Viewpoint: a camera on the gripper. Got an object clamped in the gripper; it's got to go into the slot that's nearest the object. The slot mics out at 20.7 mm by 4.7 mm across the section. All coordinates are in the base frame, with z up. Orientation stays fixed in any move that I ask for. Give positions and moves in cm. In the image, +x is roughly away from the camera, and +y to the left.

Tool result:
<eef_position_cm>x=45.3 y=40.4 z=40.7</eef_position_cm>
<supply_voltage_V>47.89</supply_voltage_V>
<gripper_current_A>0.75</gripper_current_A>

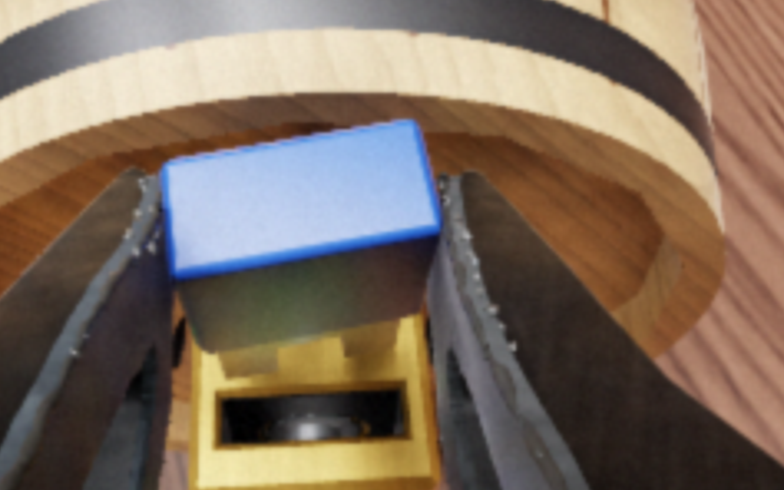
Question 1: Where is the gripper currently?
x=45.3 y=40.4 z=40.7
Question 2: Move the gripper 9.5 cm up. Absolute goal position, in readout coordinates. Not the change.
x=45.3 y=40.4 z=50.2
